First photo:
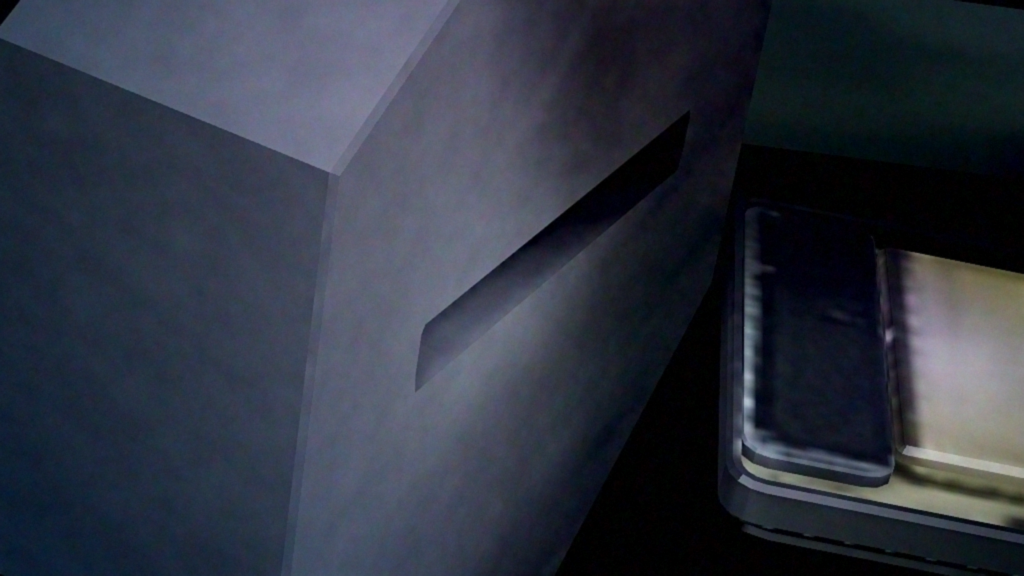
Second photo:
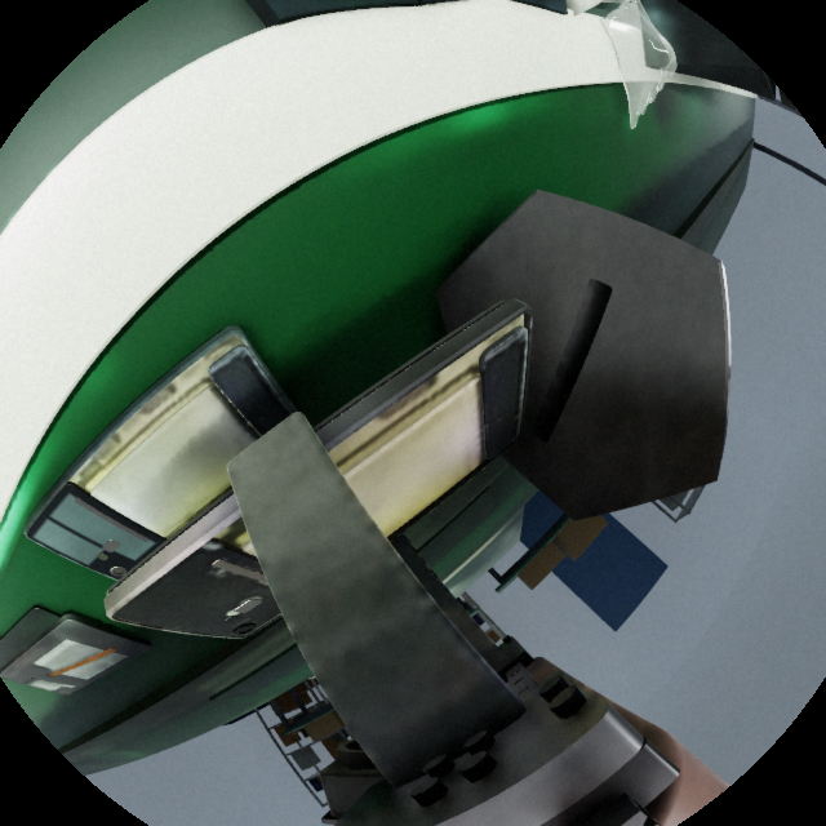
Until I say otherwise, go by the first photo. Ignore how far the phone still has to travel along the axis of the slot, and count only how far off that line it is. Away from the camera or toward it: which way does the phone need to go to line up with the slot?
toward
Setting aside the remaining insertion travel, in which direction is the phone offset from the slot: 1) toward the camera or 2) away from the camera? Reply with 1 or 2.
2
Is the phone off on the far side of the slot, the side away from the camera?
Yes
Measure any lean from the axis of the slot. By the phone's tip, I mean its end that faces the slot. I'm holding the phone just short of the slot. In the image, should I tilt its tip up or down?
Up
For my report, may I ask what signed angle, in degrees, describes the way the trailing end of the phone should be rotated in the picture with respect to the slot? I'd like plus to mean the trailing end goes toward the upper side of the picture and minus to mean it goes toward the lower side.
-11°
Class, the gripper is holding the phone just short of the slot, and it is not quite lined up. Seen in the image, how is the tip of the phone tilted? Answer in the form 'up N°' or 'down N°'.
down 11°
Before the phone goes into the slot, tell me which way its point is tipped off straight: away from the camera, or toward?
Toward
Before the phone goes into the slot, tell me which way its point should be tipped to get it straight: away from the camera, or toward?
Away
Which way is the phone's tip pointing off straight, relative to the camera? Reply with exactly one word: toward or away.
toward
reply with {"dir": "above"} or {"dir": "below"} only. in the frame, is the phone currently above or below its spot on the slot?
{"dir": "below"}
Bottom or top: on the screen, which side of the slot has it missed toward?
bottom
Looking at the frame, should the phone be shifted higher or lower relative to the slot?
Higher
